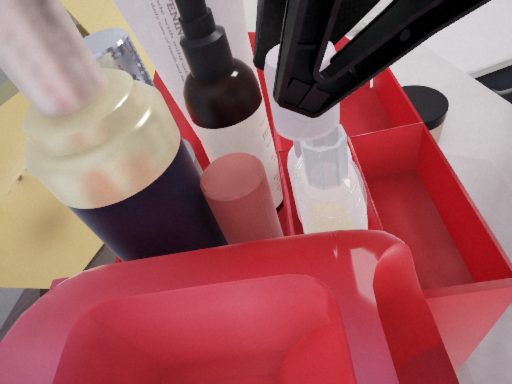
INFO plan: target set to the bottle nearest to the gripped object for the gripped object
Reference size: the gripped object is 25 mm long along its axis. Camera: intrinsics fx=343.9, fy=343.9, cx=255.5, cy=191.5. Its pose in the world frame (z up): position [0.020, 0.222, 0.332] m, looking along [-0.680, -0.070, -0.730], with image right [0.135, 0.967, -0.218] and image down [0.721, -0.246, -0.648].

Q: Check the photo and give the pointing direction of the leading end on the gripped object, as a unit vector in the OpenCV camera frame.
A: [0.19, 0.68, 0.71]
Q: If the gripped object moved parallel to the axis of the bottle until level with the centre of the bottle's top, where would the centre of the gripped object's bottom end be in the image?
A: (309,143)
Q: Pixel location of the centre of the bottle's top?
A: (322,135)
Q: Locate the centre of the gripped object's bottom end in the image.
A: (306,120)
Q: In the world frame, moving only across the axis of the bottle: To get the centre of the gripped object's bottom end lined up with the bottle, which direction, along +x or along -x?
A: -x
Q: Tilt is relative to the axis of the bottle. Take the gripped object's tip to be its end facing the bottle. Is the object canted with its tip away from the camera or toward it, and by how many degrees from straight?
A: Tip toward the camera, 2°
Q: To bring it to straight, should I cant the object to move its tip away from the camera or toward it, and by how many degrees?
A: Tip away from the camera, 2°
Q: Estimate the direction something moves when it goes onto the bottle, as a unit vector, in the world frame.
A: [0.00, 0.00, -1.00]
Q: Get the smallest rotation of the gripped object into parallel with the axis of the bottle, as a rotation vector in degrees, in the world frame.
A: [2, 2, 0]
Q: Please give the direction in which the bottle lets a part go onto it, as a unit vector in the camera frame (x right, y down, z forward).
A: [0.22, 0.65, 0.73]
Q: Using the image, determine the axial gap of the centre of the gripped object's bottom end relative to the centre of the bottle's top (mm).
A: 10 mm
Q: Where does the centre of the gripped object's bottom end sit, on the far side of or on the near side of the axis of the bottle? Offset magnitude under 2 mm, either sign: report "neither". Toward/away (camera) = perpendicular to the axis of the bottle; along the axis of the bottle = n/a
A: Near side
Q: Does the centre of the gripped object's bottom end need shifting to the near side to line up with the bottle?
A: No
